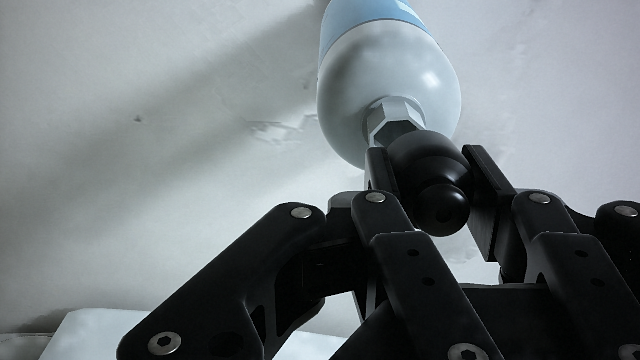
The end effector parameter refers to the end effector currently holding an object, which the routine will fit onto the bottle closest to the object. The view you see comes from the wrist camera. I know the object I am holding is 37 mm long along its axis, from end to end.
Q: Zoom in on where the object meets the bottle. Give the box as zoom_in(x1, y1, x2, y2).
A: zoom_in(290, 100, 470, 280)
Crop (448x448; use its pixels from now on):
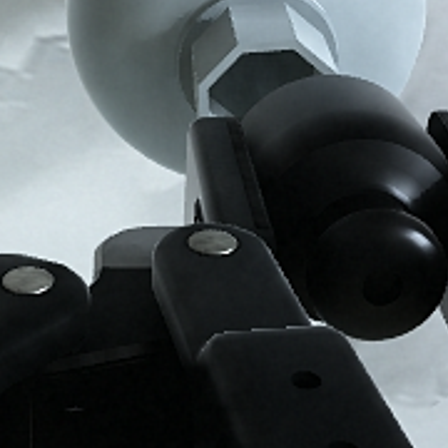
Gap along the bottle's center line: 21 mm
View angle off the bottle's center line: 26 degrees

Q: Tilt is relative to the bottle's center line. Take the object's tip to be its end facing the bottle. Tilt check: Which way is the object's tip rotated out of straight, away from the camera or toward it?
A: The tip is rotated 6° away from the camera.

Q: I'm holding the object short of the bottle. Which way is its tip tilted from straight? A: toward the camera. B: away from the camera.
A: B
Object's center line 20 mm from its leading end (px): (352, 227)

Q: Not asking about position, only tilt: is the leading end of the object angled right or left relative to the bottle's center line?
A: Left

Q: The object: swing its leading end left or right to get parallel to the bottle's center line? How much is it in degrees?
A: 3 degrees right
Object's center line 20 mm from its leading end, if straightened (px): (347, 244)
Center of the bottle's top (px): (269, 106)

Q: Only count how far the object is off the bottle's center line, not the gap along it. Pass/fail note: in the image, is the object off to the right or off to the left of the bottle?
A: Off to the right

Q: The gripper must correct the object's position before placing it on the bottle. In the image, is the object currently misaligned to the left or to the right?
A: To the right
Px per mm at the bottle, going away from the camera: 6.0
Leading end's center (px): (322, 168)
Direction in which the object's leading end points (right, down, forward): [0.00, -0.38, 0.93]
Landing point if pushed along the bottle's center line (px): (301, 103)
